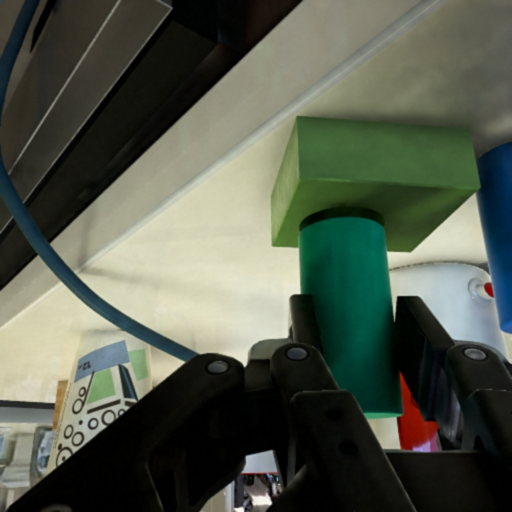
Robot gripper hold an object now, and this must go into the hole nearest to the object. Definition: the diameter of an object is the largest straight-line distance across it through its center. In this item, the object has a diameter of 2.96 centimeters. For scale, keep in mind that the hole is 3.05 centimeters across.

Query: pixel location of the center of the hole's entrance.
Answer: [341, 225]

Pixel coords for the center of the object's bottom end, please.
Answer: [340, 234]

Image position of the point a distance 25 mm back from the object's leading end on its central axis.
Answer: [345, 303]

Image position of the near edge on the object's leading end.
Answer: [339, 216]

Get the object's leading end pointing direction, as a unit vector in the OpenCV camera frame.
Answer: [-0.01, -0.93, 0.36]

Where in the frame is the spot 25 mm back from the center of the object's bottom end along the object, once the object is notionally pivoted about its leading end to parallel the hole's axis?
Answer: [346, 303]

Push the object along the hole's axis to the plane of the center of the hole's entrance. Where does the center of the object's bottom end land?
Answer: [339, 220]

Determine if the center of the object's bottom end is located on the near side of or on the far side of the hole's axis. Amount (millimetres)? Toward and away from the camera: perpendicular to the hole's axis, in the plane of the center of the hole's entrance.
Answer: 5.1 mm to the near side

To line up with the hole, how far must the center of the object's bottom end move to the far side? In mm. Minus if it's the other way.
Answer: 5.1

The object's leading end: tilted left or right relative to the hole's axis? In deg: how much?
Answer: 0 degrees

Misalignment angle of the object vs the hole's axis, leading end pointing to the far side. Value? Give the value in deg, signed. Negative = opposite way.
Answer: -1

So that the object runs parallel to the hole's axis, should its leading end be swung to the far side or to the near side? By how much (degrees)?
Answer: 1 degree to the far side

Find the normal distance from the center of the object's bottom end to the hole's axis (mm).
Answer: 5.1
